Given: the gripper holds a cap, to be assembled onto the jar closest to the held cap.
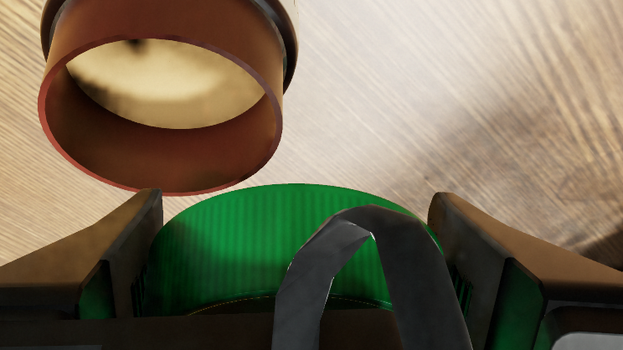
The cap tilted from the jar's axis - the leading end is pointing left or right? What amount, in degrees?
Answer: 0°

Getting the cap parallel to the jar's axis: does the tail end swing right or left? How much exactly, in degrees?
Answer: 0°

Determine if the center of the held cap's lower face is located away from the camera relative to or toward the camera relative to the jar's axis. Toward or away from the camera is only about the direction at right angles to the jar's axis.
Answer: away

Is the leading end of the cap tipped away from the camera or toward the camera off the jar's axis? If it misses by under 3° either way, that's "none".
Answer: none
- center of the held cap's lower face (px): (295, 270)
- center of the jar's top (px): (161, 124)
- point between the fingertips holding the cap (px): (295, 221)
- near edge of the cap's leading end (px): (312, 182)
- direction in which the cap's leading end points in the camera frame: [0.00, -0.80, 0.60]
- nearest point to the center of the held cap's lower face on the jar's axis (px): (147, 237)
